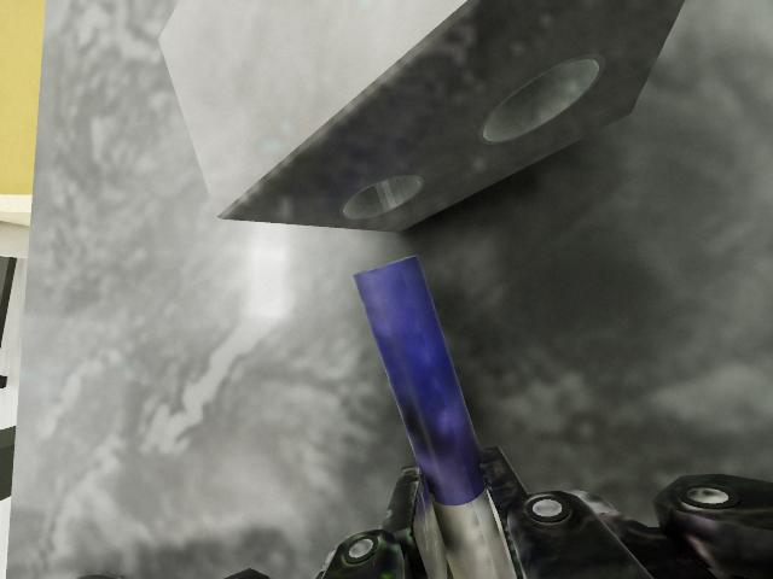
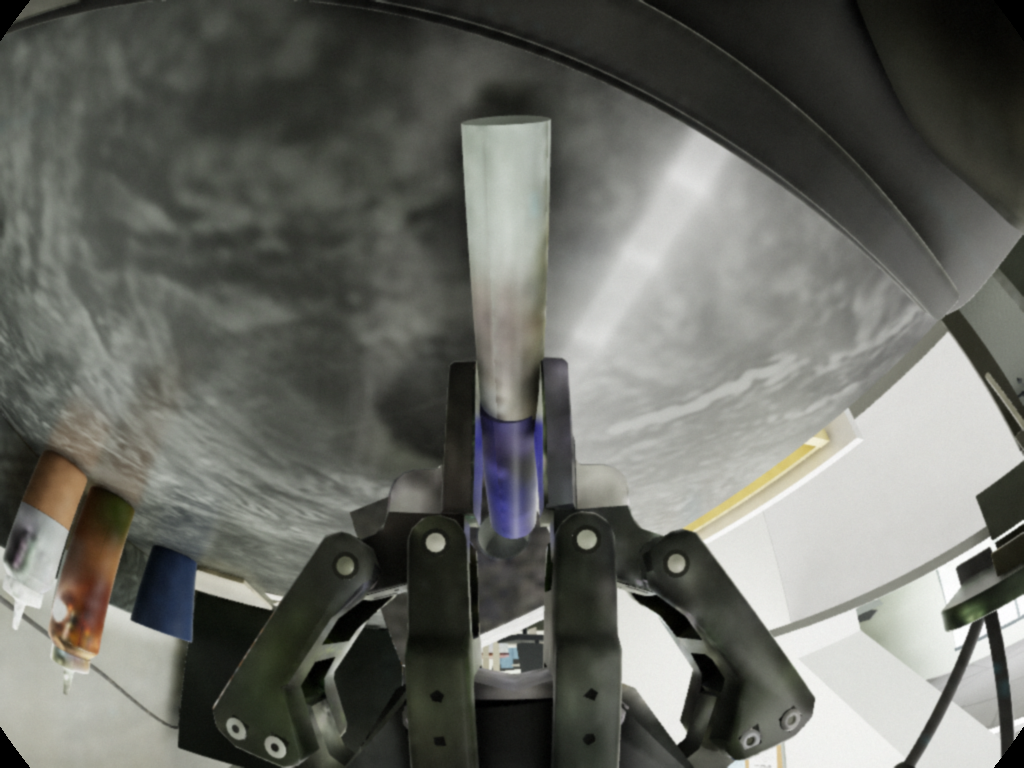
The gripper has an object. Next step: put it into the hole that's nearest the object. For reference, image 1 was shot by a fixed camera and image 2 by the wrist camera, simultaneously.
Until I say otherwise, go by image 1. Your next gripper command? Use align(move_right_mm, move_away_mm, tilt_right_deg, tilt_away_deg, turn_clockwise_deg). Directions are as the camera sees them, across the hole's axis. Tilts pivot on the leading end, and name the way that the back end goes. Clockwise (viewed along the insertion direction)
align(5.0, -0.9, 1, -8, 0)
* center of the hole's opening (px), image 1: (382, 199)
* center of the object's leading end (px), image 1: (384, 263)
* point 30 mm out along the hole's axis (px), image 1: (422, 309)
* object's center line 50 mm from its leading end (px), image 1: (445, 437)
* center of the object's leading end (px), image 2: (513, 519)
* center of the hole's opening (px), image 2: (503, 534)
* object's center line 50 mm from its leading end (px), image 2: (505, 432)
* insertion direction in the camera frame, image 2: [0.06, 0.64, 0.76]
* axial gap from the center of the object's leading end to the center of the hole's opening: 15.6 mm
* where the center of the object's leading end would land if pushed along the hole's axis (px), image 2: (515, 532)
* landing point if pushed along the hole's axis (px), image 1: (364, 207)
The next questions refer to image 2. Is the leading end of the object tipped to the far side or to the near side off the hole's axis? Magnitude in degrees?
near side, 7.9°
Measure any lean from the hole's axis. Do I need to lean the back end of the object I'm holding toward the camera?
Yes.
